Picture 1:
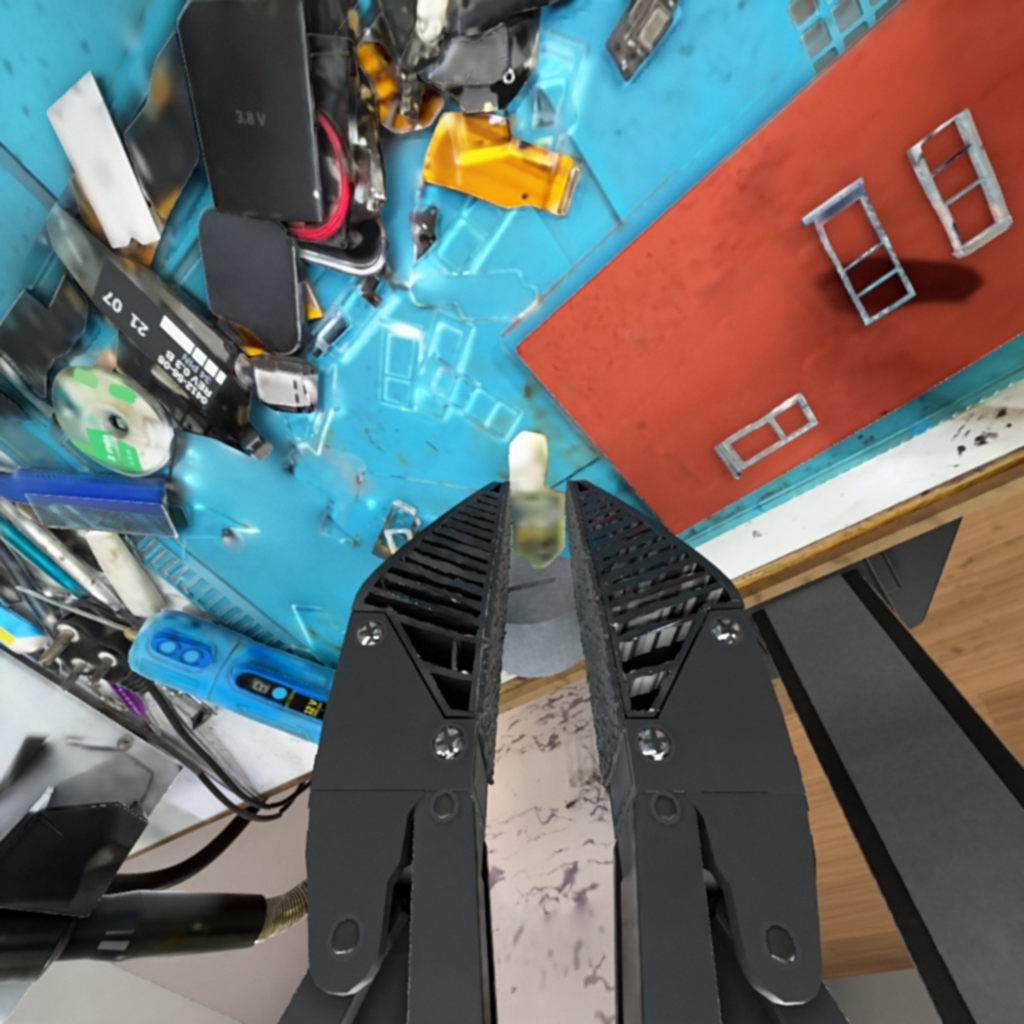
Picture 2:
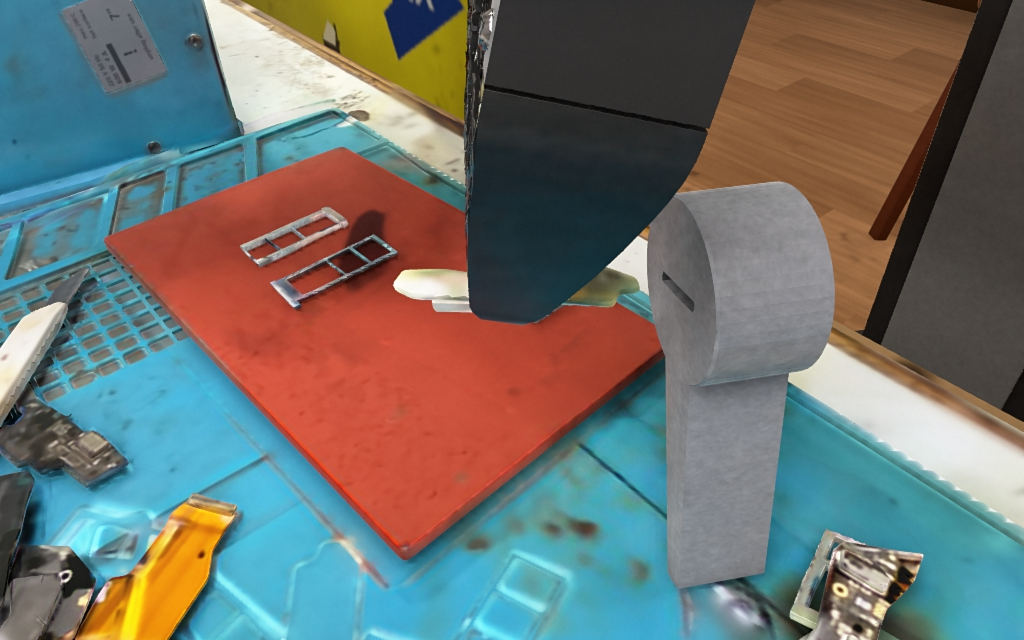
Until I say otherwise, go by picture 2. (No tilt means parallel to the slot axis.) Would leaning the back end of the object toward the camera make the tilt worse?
Yes
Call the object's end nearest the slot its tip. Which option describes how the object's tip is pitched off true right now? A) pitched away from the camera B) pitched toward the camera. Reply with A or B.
A
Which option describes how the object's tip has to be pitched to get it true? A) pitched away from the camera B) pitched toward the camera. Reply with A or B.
B
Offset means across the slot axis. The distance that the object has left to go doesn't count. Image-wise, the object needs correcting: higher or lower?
Lower
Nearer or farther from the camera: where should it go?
nearer
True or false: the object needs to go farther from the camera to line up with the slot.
False
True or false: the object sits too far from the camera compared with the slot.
True
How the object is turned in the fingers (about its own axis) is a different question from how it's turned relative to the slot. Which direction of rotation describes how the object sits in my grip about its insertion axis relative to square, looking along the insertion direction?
Counterclockwise
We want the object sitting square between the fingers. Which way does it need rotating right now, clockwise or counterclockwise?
It needs rotating clockwise, by 3°.
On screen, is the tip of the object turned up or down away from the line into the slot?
down
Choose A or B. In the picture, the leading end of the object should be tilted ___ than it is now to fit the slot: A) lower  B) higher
B
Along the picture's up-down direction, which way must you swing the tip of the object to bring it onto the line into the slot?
Upward
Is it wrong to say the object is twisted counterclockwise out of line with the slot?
Yes
